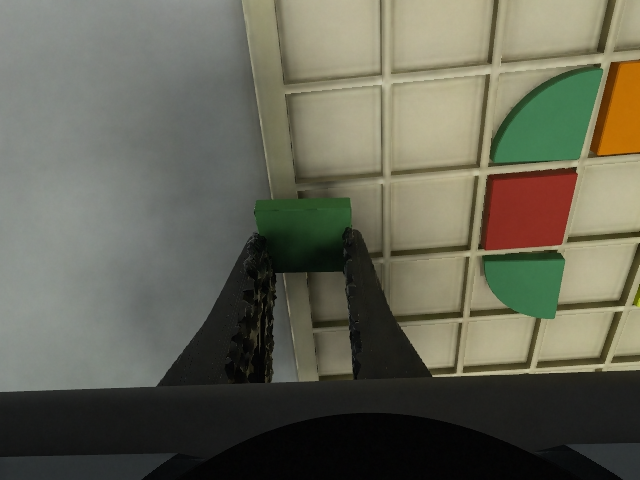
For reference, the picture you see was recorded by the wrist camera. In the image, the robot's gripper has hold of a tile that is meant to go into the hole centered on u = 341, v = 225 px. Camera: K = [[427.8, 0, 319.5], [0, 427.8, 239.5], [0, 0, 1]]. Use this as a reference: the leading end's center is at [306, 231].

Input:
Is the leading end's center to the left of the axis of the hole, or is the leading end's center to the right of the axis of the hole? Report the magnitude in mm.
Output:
11.0 mm left

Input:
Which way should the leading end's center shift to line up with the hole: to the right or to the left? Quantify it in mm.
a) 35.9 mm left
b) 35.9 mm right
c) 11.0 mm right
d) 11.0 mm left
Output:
c

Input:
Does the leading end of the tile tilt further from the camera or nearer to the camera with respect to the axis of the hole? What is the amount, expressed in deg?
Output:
16 degrees nearer

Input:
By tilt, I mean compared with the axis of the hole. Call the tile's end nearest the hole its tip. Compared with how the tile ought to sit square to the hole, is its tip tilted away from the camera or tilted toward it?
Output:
Toward it

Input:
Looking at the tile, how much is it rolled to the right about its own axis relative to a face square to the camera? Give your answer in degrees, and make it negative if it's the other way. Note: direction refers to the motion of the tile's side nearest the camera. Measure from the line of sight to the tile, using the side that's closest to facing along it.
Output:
-6

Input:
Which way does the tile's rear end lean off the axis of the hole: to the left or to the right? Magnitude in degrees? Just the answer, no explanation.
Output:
1 degree left

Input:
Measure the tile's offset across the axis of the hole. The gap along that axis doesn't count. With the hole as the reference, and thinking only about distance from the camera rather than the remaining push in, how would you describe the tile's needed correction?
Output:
Further from the camera

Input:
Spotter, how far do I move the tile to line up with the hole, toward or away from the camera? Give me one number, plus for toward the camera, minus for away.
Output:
-6.5 mm

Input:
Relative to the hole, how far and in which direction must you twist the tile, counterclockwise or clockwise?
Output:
Twist it 2° counterclockwise.

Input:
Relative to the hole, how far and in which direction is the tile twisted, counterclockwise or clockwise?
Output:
It's twisted 2° clockwise.

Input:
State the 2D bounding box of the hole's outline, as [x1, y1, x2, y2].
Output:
[295, 183, 384, 263]

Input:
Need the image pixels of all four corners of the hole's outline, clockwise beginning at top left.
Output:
[295, 190], [383, 183], [384, 257], [304, 263]

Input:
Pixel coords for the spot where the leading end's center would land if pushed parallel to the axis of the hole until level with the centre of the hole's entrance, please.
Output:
[307, 208]
